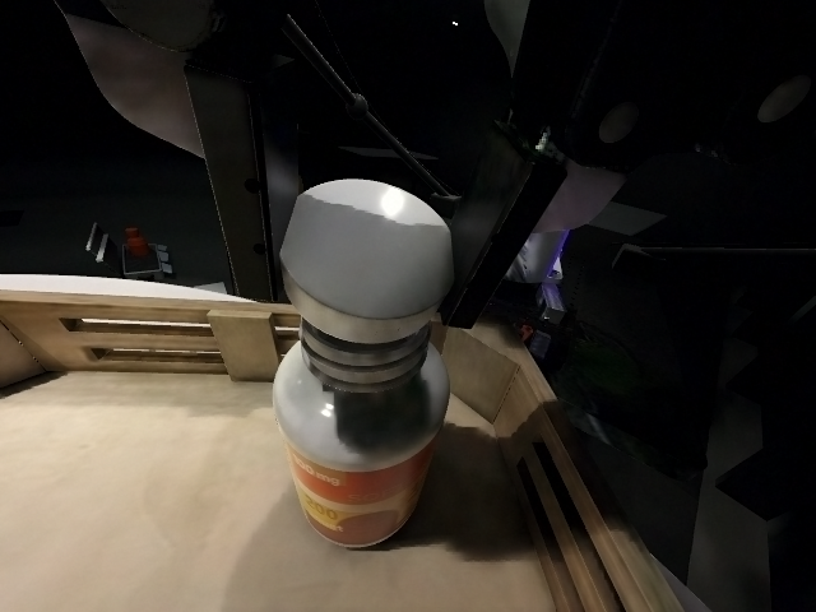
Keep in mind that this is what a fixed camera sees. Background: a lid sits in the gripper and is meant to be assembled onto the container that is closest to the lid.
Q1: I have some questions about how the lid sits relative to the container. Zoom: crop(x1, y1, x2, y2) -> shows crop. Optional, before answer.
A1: crop(270, 210, 490, 430)
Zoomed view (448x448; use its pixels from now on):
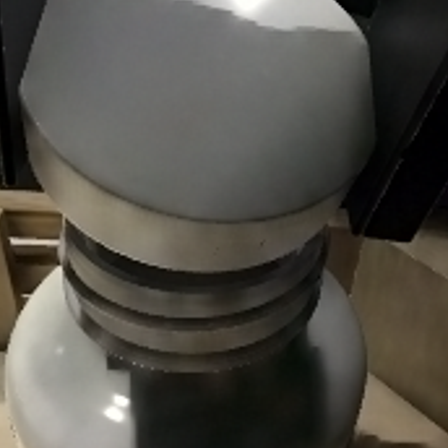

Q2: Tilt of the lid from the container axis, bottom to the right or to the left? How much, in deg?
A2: Left, 6 deg

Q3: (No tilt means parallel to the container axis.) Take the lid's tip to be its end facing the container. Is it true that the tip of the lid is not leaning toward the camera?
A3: Yes

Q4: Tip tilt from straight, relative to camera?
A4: 26° away from the camera.
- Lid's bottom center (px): [199, 121]
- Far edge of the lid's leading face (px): [210, 7]
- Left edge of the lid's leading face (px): [25, 101]
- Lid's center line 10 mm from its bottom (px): [212, 66]
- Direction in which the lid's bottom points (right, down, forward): [-0.25, 0.49, 0.84]
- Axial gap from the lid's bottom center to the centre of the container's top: 12.6 mm
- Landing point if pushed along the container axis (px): [197, 204]
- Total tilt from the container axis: 26 deg
